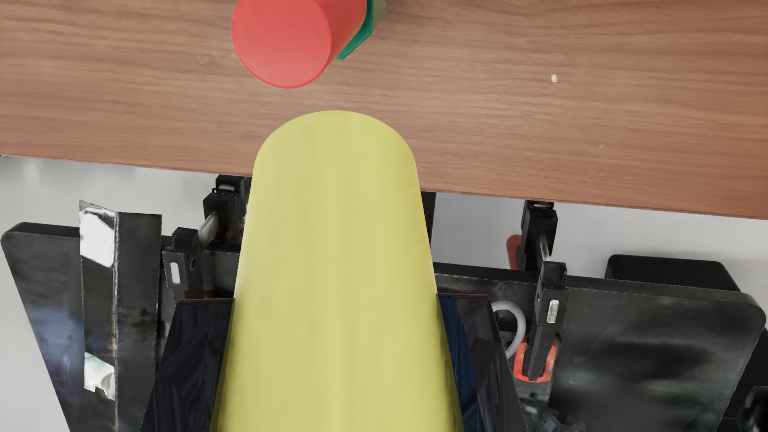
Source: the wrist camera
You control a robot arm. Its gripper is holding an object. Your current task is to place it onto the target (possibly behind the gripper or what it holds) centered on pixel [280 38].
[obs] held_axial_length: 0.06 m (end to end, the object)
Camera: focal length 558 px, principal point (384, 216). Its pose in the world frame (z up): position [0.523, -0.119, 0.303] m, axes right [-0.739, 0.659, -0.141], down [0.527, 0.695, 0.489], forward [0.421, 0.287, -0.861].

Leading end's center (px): (336, 176)
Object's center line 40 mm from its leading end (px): (339, 370)
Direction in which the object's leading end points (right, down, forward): [-0.07, -0.70, 0.71]
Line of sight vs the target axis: 22°
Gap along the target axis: 66.0 mm
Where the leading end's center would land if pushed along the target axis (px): (385, 78)
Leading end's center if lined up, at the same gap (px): (172, 115)
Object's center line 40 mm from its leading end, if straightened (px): (266, 315)

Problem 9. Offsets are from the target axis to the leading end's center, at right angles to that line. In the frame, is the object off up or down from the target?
down

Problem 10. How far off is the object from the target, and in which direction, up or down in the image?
10.2 mm down

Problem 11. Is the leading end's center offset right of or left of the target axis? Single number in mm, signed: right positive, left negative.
30.1

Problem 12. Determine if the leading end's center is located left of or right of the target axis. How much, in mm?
Right, 30.1 mm

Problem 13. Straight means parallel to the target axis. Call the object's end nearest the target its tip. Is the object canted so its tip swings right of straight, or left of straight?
Left

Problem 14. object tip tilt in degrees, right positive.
-12

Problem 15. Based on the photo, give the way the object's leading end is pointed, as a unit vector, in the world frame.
[-0.02, -0.33, -0.94]

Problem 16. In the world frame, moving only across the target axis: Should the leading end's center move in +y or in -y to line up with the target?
-y

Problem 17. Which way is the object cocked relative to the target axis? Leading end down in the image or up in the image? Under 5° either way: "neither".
Up

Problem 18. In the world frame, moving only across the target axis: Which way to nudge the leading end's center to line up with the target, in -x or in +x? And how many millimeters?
+x, 15.7 mm

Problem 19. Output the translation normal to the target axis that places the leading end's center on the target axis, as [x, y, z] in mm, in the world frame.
[15.7, -27.7, 0.0]

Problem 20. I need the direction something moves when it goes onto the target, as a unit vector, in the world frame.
[0.00, 0.00, -1.00]
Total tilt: 19°
